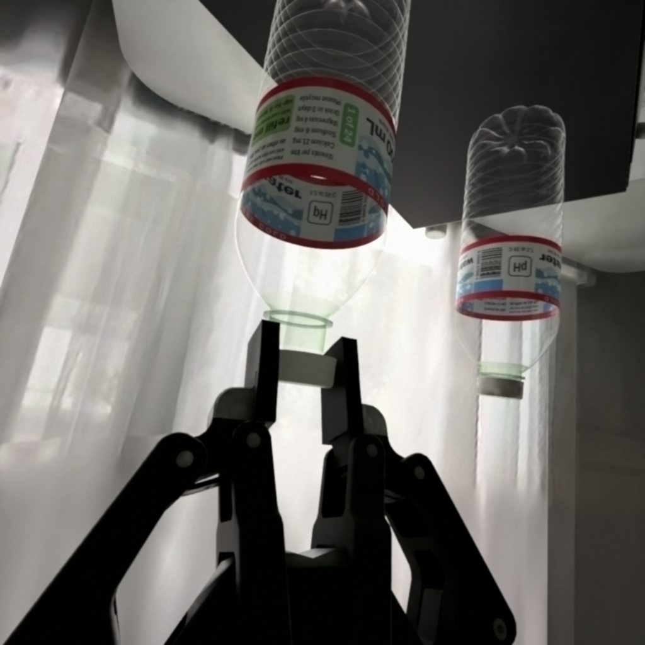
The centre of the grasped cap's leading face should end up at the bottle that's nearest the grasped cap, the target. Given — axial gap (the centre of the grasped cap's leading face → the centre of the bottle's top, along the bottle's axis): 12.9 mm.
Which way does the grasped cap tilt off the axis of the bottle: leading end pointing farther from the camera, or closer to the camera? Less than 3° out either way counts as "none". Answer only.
none
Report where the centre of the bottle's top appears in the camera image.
(297, 322)
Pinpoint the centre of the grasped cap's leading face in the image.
(302, 355)
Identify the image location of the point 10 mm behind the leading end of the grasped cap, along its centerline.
(298, 380)
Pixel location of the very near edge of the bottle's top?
(298, 315)
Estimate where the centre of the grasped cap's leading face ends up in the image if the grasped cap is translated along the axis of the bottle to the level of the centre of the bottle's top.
(306, 323)
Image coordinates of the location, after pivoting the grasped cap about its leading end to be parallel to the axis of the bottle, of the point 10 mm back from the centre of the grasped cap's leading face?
(298, 380)
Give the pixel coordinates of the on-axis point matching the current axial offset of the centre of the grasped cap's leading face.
(292, 353)
